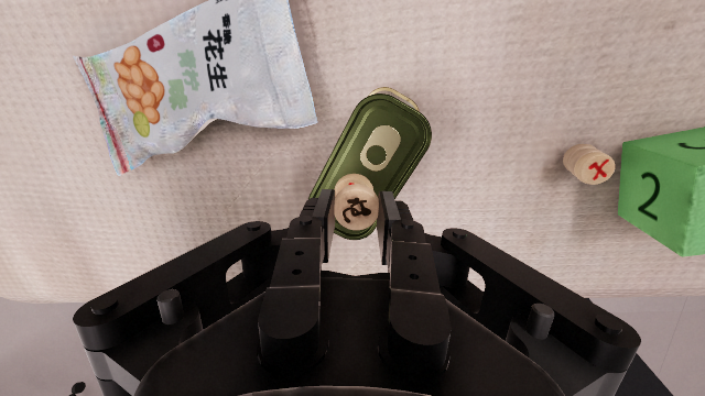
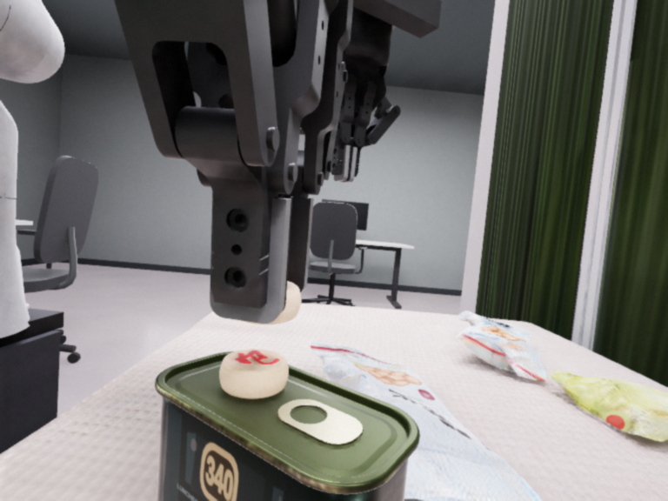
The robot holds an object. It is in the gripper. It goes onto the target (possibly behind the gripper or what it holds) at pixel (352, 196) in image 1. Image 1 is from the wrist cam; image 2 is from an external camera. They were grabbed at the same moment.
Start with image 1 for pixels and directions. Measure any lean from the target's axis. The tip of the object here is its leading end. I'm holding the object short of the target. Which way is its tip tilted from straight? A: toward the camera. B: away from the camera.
B
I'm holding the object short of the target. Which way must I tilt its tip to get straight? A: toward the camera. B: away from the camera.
A
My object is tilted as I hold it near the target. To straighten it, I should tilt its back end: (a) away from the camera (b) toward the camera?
a
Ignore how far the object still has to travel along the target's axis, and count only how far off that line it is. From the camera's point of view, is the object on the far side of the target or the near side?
The near side
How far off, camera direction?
4.3 mm too close to the camera.
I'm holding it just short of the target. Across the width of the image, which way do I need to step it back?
To the left.
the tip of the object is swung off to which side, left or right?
left
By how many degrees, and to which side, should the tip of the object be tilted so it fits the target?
6° to the right
